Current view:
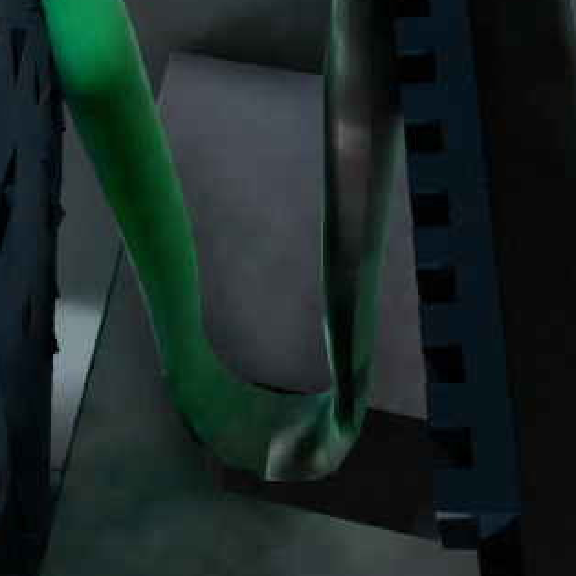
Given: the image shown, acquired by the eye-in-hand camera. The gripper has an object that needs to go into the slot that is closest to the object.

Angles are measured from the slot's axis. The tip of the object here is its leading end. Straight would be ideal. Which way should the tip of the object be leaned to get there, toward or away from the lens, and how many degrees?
Toward the lens, 3°
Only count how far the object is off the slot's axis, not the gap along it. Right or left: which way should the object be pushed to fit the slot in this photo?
It should be pushed to the right.
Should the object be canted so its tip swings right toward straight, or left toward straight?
Left
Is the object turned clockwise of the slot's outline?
Yes.
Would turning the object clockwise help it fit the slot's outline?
No.
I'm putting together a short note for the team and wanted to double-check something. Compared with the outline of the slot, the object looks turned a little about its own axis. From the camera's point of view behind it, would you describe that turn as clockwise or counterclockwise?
Clockwise
